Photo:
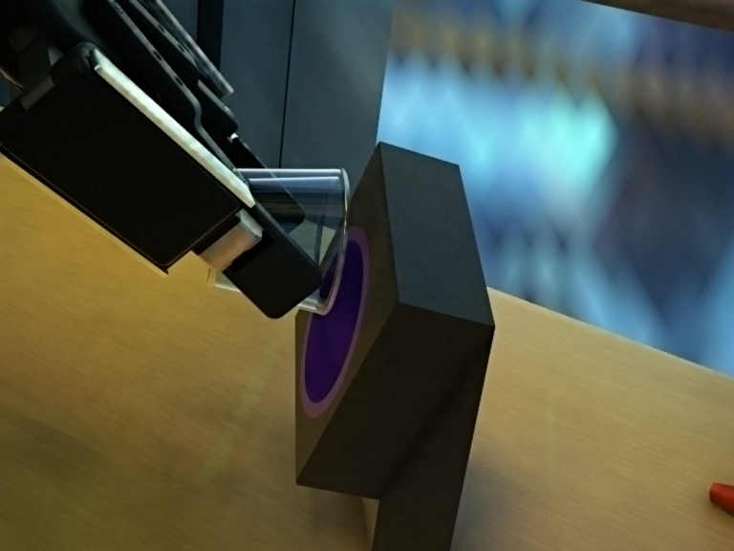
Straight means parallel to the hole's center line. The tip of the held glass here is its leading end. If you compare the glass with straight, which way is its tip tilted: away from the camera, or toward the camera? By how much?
Toward the camera, 4 degrees
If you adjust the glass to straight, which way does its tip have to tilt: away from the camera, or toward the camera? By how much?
Away from the camera, 4 degrees
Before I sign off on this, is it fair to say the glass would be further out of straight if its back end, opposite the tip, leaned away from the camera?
Yes
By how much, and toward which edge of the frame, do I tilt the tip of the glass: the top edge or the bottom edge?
8° toward the bottom edge
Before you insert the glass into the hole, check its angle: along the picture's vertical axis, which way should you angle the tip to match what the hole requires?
Down
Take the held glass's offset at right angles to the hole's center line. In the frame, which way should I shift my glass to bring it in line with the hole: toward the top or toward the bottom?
bottom
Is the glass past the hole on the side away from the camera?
Yes
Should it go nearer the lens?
Yes
